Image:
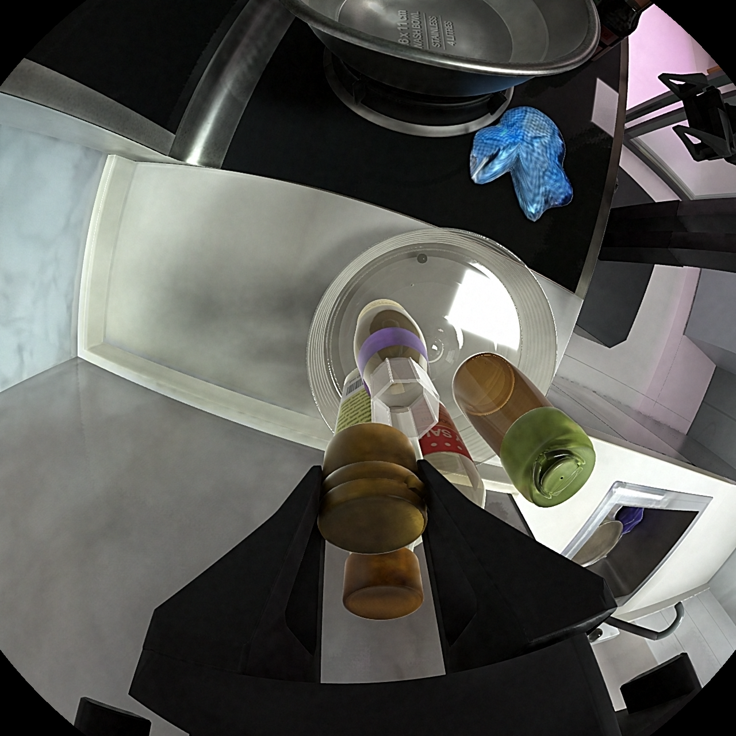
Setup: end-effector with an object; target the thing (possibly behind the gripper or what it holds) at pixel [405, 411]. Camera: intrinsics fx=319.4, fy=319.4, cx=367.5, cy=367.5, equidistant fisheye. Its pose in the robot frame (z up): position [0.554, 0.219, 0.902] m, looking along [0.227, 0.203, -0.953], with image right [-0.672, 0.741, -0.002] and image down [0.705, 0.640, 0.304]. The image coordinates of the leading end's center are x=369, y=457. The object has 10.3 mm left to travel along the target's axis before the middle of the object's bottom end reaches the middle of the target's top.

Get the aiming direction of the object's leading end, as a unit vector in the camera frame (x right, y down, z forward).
[-0.03, -0.43, 0.90]

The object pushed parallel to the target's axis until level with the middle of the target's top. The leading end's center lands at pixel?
x=369, y=443

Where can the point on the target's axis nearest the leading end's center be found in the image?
x=408, y=423

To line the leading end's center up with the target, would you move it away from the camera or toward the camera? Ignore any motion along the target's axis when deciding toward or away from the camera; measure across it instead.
toward

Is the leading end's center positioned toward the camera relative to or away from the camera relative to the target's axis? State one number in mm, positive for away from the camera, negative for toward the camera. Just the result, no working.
12.7

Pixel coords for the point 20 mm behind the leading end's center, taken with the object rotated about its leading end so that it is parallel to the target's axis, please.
x=369, y=491

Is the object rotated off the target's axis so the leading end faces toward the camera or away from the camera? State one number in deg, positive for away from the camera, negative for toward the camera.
-8

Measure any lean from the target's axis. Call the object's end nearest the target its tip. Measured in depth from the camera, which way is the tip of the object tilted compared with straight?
Toward the camera

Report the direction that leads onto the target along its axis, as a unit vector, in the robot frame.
[0.00, 0.00, -1.00]

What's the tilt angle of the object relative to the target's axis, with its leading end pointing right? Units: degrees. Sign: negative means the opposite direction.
-1

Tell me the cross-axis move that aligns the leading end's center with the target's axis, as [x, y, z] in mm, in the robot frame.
[-20.1, 0.6, 0.0]

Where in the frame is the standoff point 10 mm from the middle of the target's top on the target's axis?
x=408, y=423

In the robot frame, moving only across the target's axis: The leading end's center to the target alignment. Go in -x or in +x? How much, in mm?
20.1 mm -x

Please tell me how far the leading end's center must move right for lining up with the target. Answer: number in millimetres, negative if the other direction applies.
15.6

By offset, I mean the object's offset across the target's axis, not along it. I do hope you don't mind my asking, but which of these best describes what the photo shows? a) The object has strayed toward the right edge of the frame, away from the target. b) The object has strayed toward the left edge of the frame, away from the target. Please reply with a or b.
b
